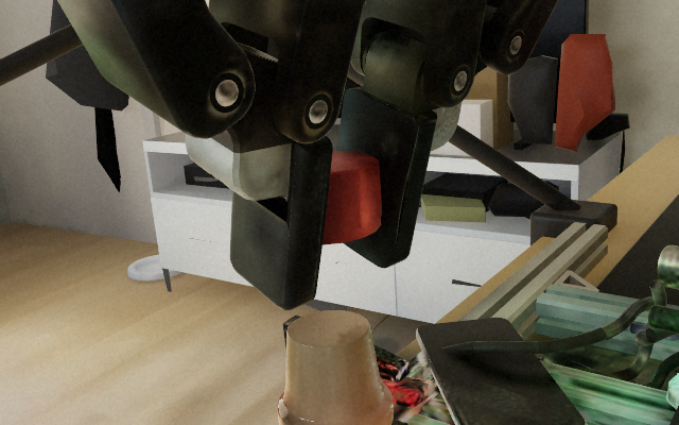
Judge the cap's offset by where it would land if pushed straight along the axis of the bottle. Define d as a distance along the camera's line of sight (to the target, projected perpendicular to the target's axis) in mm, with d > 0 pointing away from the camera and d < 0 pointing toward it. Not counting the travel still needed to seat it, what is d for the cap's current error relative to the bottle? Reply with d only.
7.3
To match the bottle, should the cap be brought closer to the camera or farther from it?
Closer
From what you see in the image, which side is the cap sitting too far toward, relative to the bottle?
The right
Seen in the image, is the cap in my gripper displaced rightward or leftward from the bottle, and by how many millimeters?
Rightward, 1.2 mm
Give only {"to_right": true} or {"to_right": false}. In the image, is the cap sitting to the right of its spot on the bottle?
{"to_right": true}
